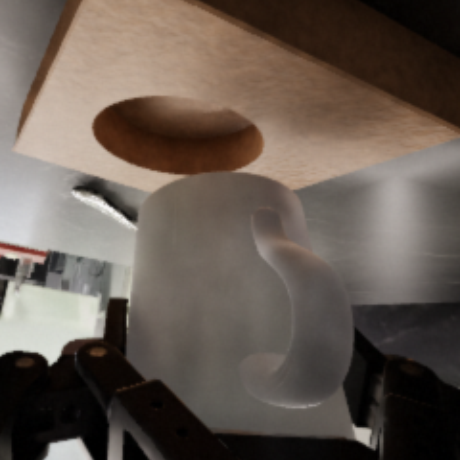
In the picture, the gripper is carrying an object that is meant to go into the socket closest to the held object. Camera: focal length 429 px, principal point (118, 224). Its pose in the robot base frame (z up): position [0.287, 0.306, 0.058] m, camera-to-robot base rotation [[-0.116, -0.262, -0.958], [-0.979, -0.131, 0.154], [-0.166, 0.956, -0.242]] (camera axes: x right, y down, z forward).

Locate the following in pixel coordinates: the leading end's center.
(216, 215)
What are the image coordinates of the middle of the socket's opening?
(175, 142)
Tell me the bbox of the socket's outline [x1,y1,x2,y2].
[92, 96, 264, 175]
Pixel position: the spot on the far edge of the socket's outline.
(175, 174)
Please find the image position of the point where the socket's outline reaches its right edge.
(262, 151)
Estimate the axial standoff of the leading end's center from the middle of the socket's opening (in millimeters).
27.7 mm
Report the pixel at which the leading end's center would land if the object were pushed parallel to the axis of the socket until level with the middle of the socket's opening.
(224, 152)
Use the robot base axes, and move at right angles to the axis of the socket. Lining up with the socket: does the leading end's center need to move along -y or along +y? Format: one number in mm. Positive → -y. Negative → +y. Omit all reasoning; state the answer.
-20.7
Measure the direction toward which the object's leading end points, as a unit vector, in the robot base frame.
[-0.24, 0.13, -0.96]
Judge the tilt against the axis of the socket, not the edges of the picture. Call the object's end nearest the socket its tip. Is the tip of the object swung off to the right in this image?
No.
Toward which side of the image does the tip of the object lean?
Left
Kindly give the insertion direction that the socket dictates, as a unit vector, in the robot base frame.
[0.00, 0.00, -1.00]
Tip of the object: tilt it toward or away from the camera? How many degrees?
Toward, 14°
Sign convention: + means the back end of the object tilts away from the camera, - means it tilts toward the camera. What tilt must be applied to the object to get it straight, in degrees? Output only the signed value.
+14
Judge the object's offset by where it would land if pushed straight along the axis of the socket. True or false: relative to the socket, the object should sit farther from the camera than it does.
False
